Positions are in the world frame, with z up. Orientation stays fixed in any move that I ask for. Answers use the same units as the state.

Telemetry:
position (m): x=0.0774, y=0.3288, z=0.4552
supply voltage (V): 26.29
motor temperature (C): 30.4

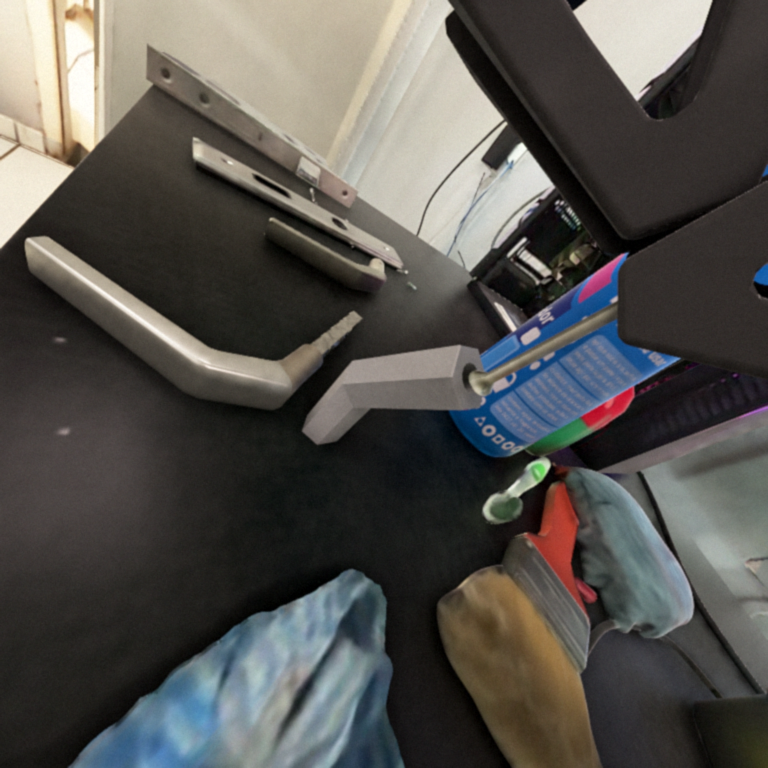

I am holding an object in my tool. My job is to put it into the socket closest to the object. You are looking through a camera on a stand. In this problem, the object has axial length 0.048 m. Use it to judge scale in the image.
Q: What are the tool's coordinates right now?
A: x=0.0774, y=0.3288, z=0.4552
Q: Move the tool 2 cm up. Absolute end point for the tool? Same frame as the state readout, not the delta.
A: x=0.0774, y=0.3288, z=0.4752
